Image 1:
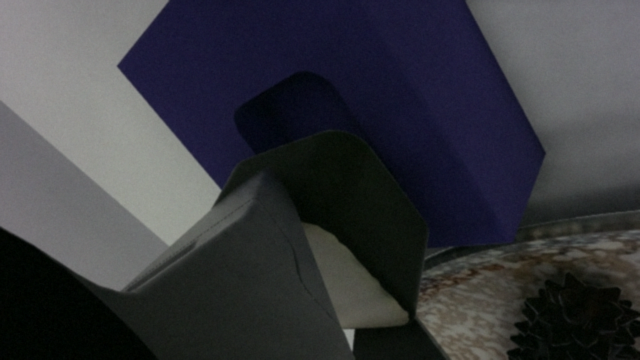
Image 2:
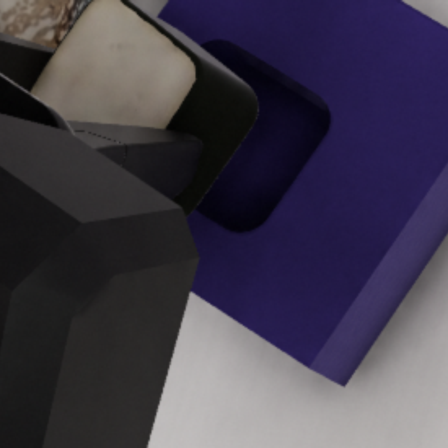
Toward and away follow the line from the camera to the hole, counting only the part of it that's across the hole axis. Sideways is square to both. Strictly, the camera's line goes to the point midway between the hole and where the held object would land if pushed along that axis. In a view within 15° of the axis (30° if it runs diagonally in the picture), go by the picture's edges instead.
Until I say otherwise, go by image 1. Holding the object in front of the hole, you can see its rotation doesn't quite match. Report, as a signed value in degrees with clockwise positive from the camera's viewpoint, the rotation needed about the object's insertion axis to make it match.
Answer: -6.5 degrees

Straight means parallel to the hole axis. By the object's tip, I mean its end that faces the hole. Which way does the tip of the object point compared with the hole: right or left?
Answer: Left

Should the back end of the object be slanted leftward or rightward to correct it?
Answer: It should be slanted leftward.

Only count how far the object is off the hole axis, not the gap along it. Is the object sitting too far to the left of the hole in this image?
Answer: No

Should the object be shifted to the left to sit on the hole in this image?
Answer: Yes

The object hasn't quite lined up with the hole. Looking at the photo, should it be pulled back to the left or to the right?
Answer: It should be pulled back to the left.

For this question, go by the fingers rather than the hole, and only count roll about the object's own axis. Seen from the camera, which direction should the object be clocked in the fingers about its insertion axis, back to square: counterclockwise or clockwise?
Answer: counterclockwise

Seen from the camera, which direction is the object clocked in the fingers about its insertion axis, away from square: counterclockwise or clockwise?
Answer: clockwise

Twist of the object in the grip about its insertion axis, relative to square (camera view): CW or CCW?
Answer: CW
